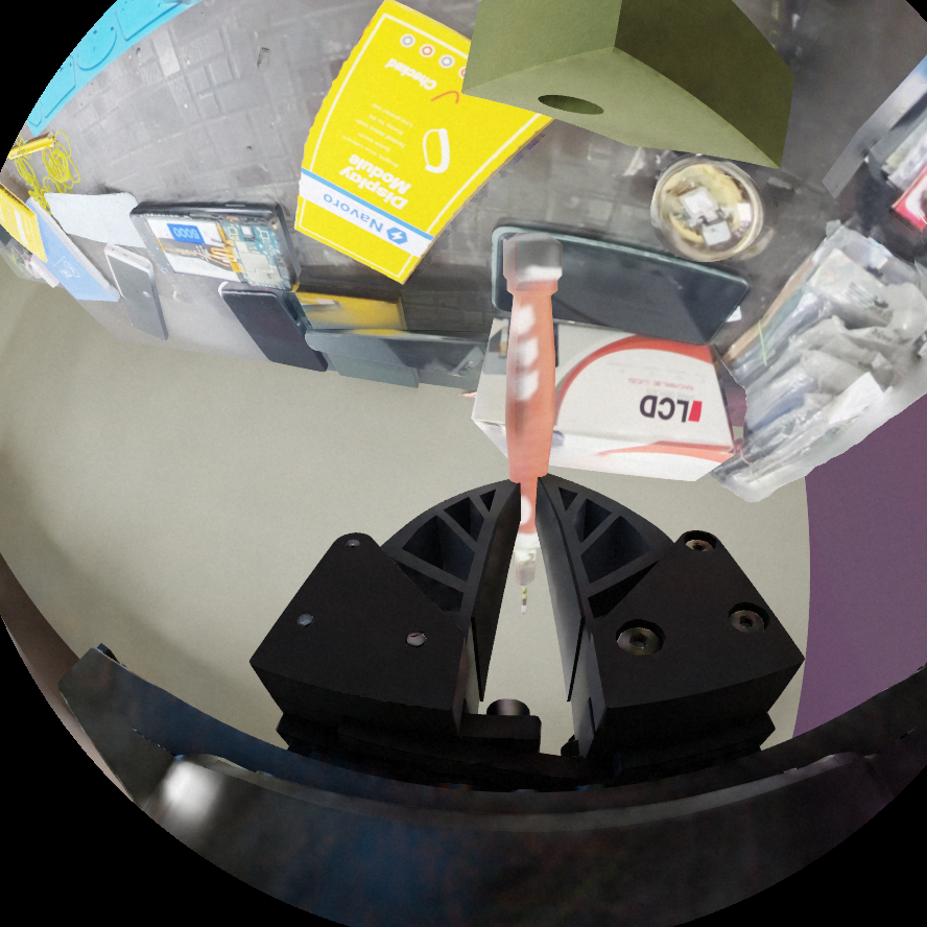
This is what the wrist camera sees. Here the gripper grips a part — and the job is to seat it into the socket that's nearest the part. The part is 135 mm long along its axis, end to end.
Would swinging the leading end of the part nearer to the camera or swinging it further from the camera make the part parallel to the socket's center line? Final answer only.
Nearer
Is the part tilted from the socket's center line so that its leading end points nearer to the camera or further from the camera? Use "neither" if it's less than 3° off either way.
Further
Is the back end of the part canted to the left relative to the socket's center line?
No
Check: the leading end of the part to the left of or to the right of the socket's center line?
Left
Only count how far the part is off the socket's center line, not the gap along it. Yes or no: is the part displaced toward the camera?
No
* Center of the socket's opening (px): (571,104)
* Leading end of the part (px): (533,233)
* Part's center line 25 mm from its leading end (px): (531,328)
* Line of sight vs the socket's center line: 76°
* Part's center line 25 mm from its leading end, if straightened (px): (516,322)
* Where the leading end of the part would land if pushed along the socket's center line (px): (556,105)
